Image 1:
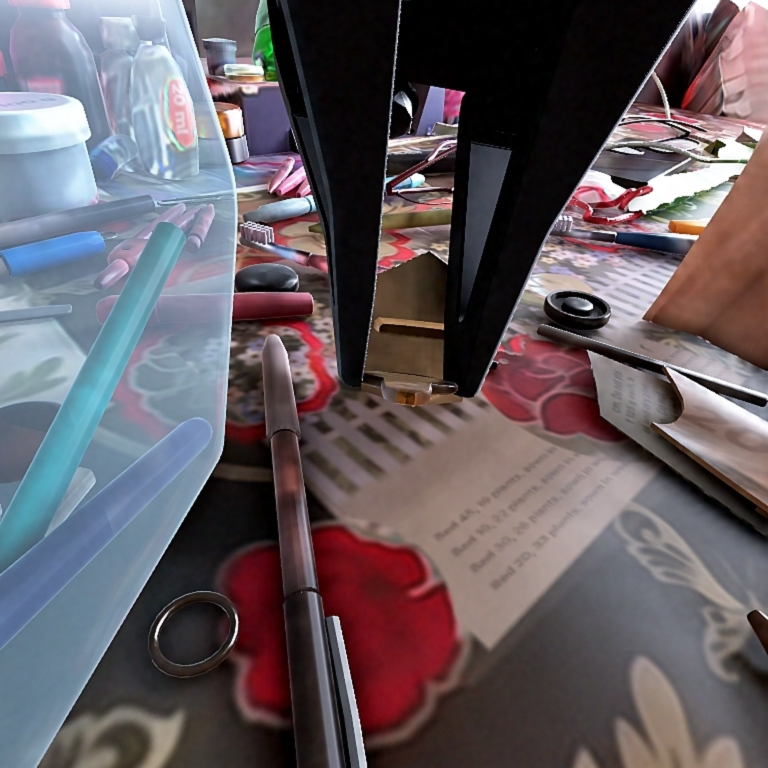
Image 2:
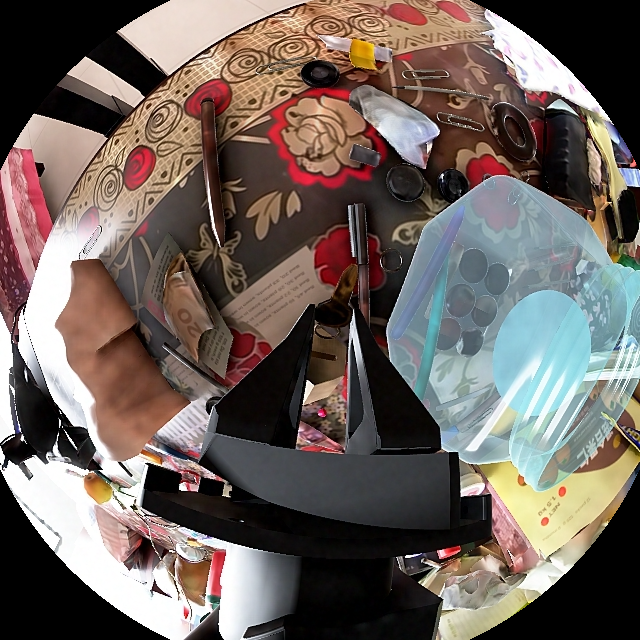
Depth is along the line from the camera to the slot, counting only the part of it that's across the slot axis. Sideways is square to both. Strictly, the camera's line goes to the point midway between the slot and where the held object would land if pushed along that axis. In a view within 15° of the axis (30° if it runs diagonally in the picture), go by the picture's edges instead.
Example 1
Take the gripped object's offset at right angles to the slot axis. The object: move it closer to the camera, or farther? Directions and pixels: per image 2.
Closer
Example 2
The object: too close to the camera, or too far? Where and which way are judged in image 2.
Too far
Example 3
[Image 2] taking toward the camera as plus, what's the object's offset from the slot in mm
-11.7 mm
